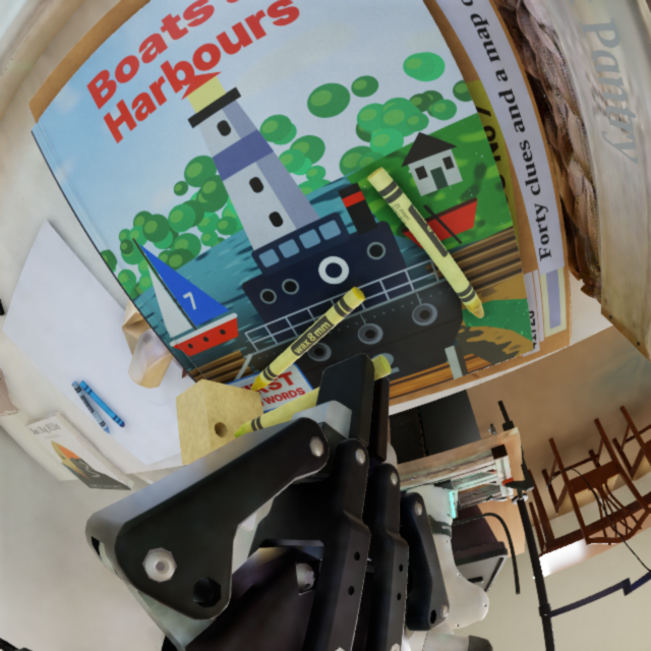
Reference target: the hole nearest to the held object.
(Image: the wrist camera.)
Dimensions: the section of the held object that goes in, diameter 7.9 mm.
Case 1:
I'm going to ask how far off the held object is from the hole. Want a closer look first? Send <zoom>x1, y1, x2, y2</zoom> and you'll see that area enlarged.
<zoom>180, 380, 290, 490</zoom>
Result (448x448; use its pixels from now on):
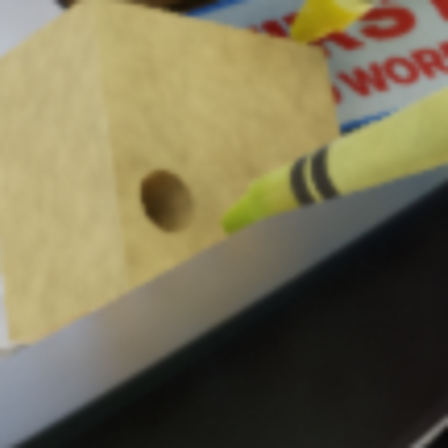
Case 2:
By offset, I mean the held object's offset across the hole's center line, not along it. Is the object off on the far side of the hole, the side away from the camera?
Yes
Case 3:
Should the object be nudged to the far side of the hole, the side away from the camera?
No
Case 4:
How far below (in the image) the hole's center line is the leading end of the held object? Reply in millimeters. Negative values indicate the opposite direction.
6.2
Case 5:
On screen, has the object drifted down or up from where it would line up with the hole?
Down
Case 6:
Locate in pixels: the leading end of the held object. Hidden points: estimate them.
(226, 226)
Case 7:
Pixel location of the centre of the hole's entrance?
(167, 201)
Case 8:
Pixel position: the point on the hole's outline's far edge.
(189, 191)
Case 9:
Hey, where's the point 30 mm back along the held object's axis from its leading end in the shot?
(385, 155)
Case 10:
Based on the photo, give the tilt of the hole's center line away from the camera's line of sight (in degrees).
42°
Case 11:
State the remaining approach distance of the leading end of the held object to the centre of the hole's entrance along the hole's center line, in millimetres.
2.8 mm
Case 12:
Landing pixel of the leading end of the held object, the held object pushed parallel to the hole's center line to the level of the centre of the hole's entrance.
(213, 232)
